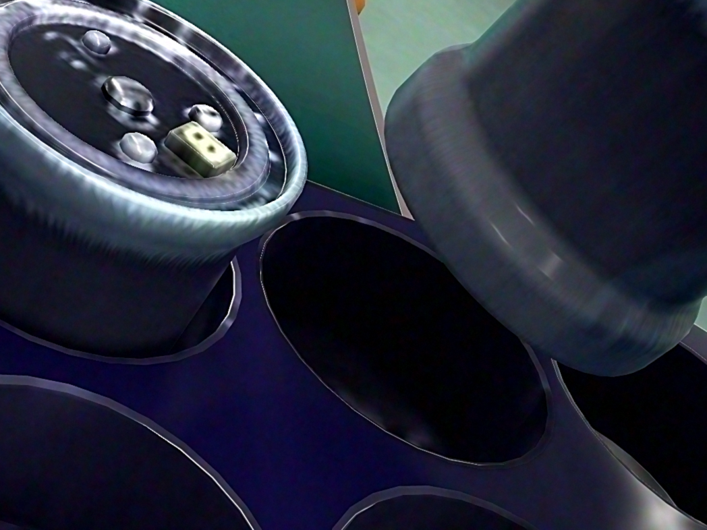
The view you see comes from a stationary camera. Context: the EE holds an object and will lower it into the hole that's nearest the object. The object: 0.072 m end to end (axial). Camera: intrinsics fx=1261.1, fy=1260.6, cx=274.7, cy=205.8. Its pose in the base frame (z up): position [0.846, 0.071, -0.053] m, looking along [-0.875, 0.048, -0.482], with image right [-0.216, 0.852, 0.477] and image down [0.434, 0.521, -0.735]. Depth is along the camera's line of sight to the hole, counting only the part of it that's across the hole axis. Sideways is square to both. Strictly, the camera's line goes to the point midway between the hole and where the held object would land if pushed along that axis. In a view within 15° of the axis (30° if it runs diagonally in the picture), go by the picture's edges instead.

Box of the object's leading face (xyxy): [380, 82, 653, 379]
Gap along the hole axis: 41.9 mm
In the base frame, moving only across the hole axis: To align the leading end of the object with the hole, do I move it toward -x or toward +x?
-x
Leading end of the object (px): (522, 221)
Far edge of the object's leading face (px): (566, 164)
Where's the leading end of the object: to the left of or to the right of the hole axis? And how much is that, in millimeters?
Right, 5.0 mm
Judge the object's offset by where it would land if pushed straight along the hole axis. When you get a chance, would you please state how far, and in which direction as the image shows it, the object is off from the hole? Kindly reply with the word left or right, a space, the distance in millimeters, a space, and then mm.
right 5.0 mm
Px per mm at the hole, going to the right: 4.6
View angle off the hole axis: 60°
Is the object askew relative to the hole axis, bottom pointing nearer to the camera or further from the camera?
Further
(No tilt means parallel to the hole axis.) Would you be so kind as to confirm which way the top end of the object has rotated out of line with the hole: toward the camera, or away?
Toward
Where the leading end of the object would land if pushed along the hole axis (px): (407, 367)
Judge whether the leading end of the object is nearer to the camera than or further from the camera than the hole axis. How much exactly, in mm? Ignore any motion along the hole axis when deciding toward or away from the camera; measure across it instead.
Nearer, 12.2 mm
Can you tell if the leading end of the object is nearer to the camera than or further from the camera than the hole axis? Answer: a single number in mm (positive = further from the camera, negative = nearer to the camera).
-12.2
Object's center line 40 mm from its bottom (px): (680, 89)
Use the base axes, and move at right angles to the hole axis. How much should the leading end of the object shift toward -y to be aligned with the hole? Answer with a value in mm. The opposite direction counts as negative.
2.2
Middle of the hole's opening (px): (406, 329)
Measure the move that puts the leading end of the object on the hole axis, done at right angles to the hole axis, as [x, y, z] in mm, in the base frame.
[-13.0, -2.2, 0.0]
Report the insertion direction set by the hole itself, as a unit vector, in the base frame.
[0.00, 0.00, -1.00]
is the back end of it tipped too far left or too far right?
right
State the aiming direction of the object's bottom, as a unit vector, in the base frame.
[-0.10, -0.17, -0.98]
